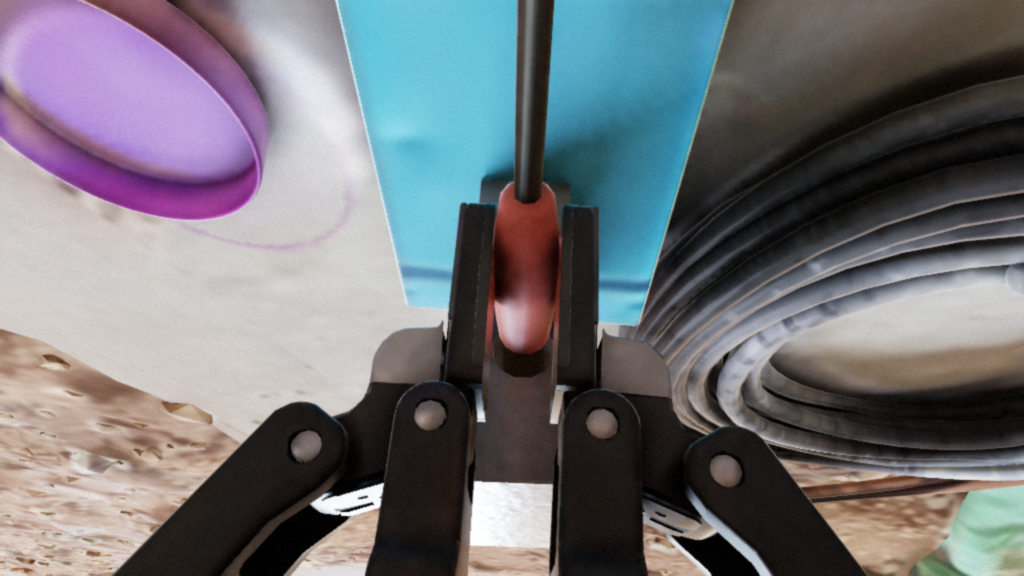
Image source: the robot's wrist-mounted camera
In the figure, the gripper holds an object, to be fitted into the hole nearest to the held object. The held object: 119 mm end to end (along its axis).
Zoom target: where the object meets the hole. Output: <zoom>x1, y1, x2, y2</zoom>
<zoom>420, 190, 630, 400</zoom>
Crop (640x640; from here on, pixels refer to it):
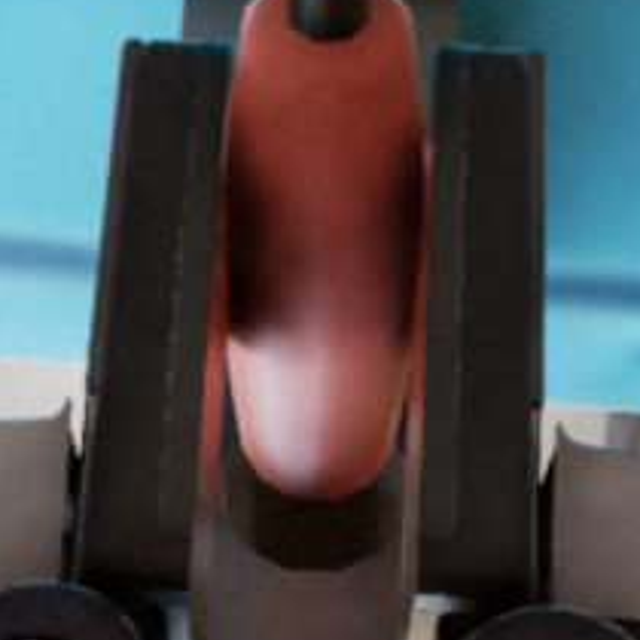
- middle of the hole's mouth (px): (315, 484)
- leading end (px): (316, 445)
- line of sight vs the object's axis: 30 degrees
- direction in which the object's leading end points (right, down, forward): [0.00, 0.56, 0.83]
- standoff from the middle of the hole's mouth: 2.0 mm
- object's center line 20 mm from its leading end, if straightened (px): (320, 305)
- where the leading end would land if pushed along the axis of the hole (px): (316, 458)
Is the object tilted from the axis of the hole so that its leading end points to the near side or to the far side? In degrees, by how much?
0 degrees
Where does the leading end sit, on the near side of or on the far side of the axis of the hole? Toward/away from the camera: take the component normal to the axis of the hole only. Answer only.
far side
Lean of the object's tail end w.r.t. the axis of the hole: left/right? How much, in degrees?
0 degrees
